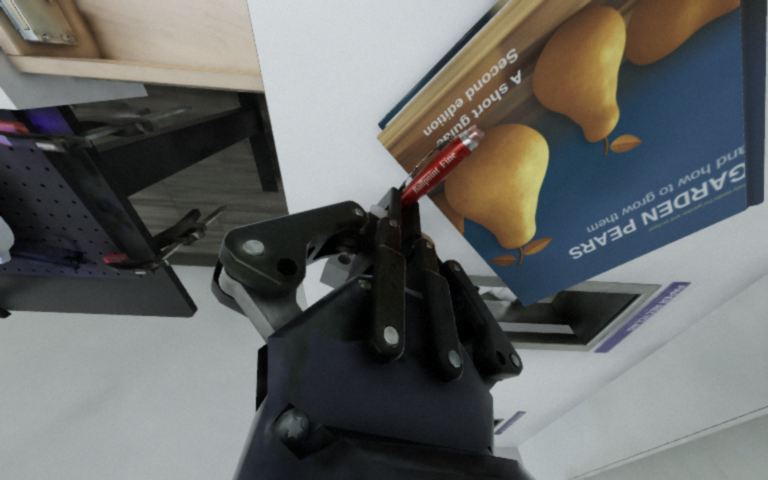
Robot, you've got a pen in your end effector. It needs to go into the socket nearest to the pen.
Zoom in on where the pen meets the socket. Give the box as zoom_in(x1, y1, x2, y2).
zoom_in(290, 210, 390, 310)
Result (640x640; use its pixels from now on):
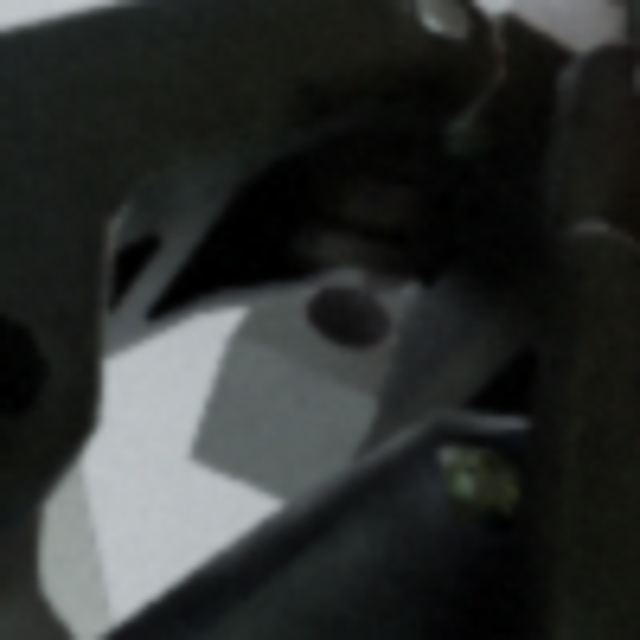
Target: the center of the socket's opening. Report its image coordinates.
(349, 316)
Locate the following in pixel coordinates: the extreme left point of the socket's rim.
(307, 300)
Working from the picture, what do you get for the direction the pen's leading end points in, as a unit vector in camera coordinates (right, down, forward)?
[-0.57, 0.48, 0.67]
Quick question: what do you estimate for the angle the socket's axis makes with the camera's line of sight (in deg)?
48.6 degrees
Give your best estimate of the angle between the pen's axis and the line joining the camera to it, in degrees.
39.2 degrees
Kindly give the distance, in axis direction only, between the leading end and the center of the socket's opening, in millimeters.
3.3 mm
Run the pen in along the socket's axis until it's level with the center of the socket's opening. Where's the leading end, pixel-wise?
(366, 300)
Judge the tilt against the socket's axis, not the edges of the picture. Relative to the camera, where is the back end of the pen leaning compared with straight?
Toward the camera
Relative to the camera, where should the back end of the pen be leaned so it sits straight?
Away from the camera
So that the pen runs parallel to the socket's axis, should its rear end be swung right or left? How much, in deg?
left, 15.5 degrees
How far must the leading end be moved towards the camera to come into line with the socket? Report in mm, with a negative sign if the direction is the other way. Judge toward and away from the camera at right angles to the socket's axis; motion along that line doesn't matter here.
4.3
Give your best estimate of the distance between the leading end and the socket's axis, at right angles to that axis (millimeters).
4.5 mm
